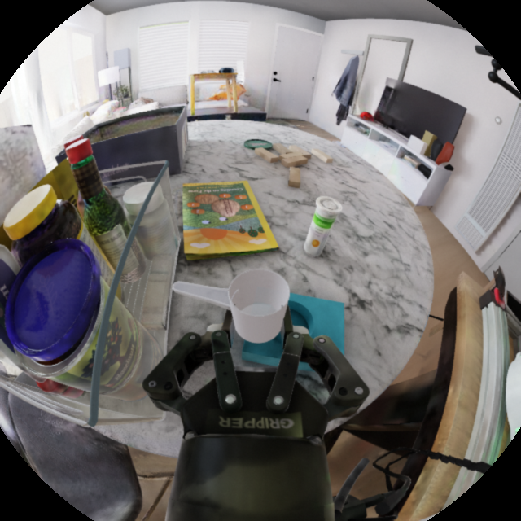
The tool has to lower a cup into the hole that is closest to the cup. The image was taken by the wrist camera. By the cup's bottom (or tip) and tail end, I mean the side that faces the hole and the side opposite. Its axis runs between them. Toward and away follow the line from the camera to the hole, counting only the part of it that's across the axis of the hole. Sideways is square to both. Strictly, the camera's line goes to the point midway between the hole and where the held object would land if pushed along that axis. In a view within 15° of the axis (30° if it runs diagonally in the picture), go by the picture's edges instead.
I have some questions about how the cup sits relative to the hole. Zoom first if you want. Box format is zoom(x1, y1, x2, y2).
zoom(130, 200, 340, 410)
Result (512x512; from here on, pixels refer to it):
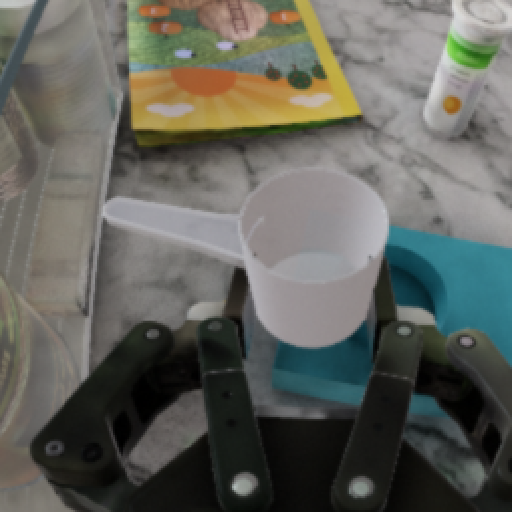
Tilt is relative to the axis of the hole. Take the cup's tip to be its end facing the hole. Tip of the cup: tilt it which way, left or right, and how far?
6° to the left
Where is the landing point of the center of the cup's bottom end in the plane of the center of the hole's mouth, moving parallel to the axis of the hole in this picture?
(310, 303)
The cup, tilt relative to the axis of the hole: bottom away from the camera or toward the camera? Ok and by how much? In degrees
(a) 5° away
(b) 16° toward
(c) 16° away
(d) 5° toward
d
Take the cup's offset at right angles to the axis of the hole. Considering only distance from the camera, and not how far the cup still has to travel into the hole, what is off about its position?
It is too close to the camera
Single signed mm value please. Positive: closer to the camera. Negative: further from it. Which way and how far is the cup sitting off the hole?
15
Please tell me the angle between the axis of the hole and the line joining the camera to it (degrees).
26°
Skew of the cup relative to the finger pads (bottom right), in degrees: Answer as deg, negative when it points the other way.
0
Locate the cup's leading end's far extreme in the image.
(331, 253)
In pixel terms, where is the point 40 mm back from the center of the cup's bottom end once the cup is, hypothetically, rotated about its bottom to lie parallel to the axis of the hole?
(322, 247)
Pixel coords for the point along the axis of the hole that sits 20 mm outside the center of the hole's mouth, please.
(400, 276)
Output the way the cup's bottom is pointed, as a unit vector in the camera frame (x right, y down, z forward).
[-0.02, 0.73, 0.69]
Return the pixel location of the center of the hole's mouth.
(389, 297)
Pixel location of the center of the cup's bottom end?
(312, 297)
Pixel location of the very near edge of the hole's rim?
(370, 352)
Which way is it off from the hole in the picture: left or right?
Left
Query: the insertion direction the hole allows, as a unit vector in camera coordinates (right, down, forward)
[-0.09, 0.64, 0.77]
